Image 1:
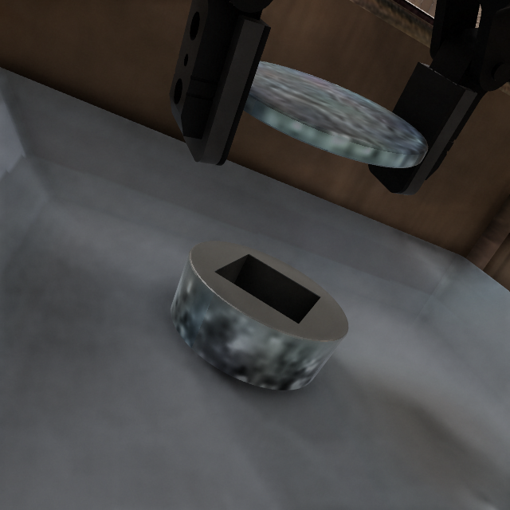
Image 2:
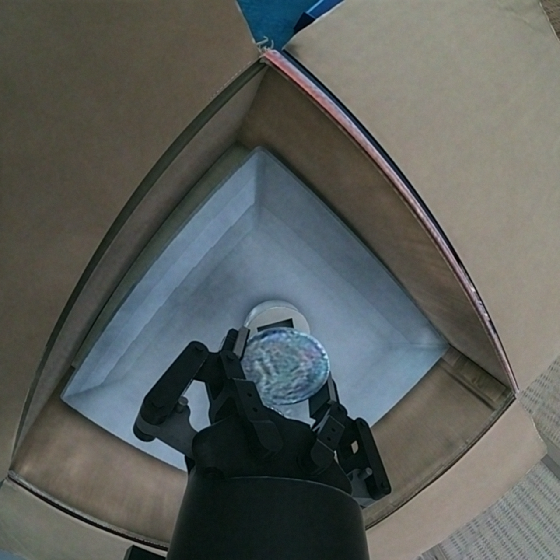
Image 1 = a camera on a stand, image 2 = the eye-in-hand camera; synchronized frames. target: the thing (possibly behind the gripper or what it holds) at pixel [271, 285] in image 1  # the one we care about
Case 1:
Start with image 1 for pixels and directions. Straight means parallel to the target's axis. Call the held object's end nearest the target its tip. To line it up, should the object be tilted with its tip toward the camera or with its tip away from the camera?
Tilt it 12.0° with its tip toward the camera.
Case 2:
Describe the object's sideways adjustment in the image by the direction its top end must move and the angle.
Right, 3.5°
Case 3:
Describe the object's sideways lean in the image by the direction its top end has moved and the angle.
Left, 3.5°
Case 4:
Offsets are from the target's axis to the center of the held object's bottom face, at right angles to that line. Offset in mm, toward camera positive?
4.8 mm
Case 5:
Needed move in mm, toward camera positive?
-4.8 mm
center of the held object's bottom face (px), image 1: (320, 116)
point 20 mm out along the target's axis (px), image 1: (297, 235)
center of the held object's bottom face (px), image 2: (282, 367)
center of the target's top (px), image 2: (278, 338)
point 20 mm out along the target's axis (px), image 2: (282, 349)
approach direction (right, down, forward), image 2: [-0.20, -0.28, 0.94]
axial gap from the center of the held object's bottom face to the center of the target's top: 57.0 mm
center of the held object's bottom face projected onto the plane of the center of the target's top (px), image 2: (268, 331)
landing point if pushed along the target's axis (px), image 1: (241, 275)
